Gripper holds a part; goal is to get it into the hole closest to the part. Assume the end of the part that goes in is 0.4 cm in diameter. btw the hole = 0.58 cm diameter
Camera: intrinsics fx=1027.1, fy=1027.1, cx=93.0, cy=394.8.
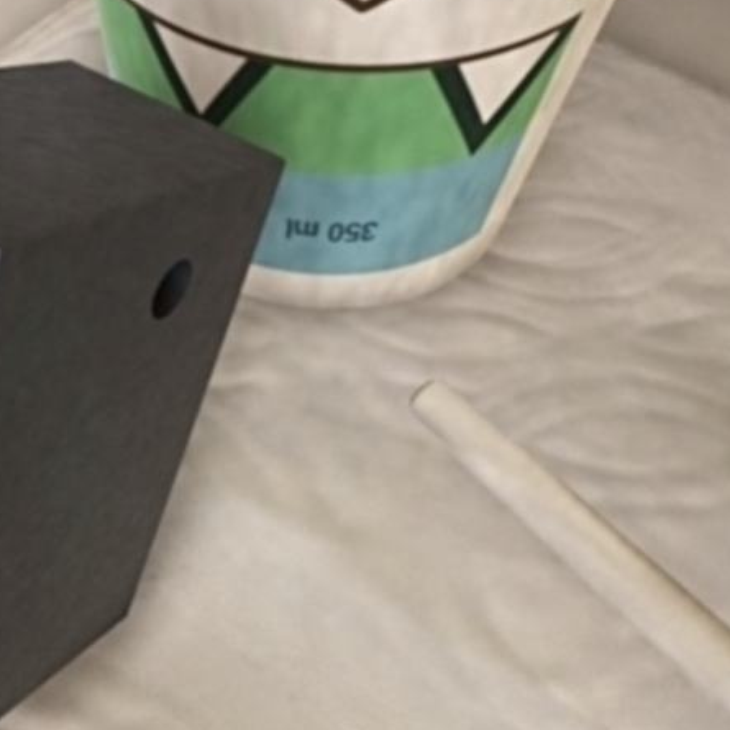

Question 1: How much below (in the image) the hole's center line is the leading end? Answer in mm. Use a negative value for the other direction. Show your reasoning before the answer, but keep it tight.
Leading end at [420, 391], hole at [172, 289]
Gap along the axis ≈ 22.7 mm
Pushed straight in, it lands at [183, 263]
Its miss has a component of 28.7 px up in the image
Scale that way ≈ 11.67 px/mm
Offset = 28.7 / 11.67 = 2.5 mm
So: -2.5

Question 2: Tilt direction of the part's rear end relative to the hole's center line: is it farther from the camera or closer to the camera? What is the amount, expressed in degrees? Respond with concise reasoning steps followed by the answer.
If it were straight, the part would be seen about 80° from end-on
It's seen about 79° from end-on
Its rear end leans 80 - 79 = 1° closer to the camera, so its leading end points farther from the camera
So: 1° closer

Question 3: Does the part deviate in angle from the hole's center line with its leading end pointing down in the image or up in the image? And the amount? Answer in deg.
14° up
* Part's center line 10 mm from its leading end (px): [522, 483]
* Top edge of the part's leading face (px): [437, 374]
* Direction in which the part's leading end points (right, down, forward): [-0.62, -0.68, 0.40]
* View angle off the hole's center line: 66°
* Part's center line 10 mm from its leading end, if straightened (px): [544, 457]
